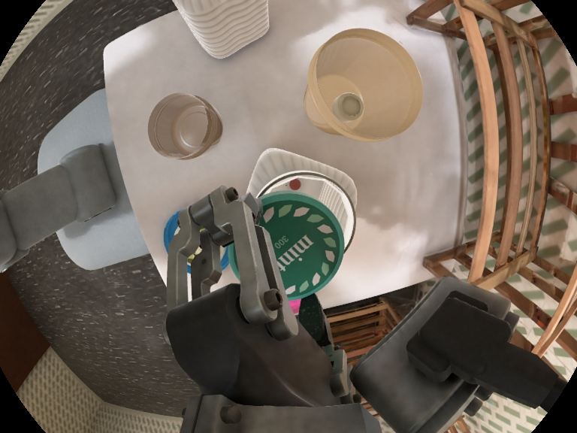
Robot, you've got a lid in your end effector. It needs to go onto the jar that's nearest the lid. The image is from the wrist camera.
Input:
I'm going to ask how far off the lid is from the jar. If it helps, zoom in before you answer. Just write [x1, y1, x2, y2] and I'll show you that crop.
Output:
[150, 100, 420, 370]
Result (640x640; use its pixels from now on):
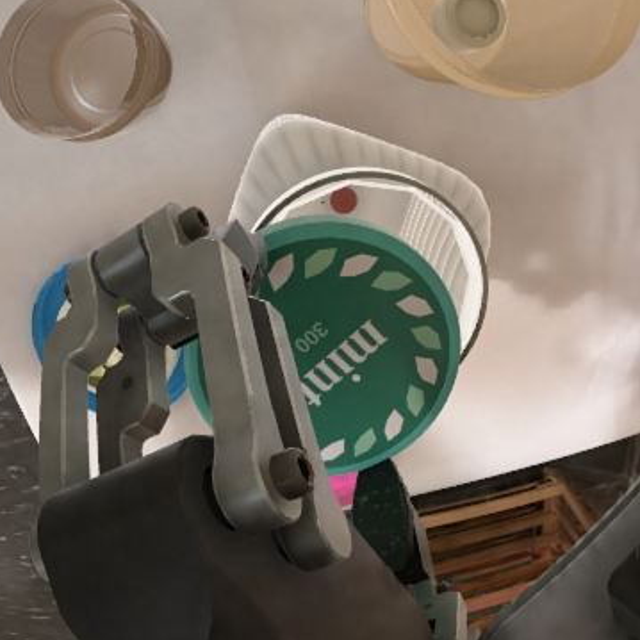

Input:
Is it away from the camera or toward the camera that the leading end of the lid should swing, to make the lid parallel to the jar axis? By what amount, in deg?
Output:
1 deg toward

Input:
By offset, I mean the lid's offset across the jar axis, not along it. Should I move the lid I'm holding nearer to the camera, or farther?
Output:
I should move it nearer.

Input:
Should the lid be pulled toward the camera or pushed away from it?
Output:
pulled
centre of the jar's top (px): [365, 303]
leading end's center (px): [322, 348]
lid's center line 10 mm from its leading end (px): [325, 360]
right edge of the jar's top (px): [488, 268]
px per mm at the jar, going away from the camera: 2.8
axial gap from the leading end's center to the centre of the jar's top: 3 mm
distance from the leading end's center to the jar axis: 20 mm
